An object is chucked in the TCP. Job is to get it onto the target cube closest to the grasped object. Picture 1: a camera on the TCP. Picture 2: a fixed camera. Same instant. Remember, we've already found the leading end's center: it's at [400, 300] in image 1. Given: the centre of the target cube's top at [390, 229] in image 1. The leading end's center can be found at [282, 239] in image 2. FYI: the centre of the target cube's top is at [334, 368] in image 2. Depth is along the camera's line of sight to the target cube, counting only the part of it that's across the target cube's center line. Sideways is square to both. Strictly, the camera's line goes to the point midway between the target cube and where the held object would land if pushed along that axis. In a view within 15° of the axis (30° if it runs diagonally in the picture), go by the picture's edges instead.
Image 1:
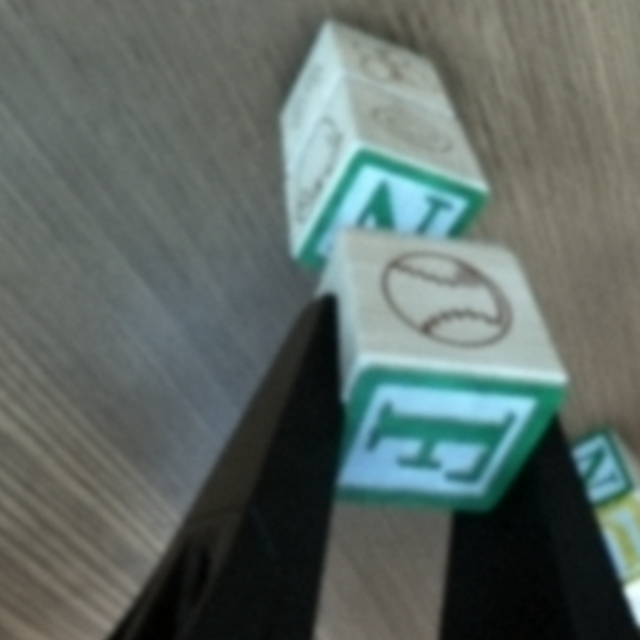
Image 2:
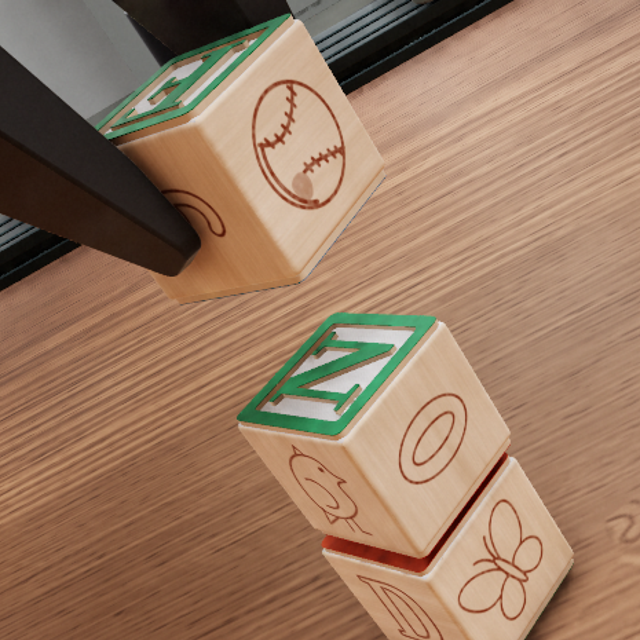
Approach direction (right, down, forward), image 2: [0.46, 0.75, 0.47]
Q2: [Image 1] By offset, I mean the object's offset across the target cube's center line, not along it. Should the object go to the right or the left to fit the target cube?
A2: It should go to the right.
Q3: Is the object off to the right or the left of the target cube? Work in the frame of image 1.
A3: It's off to the left.
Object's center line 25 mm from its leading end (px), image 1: [428, 420]
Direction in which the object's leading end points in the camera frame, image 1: [-0.10, -0.62, 0.78]
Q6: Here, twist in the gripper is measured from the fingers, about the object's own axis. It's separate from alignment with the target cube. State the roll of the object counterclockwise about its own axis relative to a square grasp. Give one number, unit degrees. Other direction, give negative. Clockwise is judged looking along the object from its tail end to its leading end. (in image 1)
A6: 12
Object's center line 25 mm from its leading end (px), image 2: [196, 108]
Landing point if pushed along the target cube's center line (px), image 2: [358, 353]
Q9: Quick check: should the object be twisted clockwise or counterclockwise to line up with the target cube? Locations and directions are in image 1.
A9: clockwise
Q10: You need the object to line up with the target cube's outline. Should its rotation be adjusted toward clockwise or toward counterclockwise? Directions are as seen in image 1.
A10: It should be adjusted toward clockwise.
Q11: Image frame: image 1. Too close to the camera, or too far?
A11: Too close.
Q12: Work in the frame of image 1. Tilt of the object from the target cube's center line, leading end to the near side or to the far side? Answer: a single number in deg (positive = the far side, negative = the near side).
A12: 0
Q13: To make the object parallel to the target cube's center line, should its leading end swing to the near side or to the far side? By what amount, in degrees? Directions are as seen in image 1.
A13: 0°
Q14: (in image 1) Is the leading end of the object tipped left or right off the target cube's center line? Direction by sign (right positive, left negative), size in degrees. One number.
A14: 1
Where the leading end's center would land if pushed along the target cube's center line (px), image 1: [378, 212]
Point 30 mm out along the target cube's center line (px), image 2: [239, 230]
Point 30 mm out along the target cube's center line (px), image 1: [419, 339]
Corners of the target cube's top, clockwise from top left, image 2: [332, 311], [439, 315], [337, 436], [232, 420]
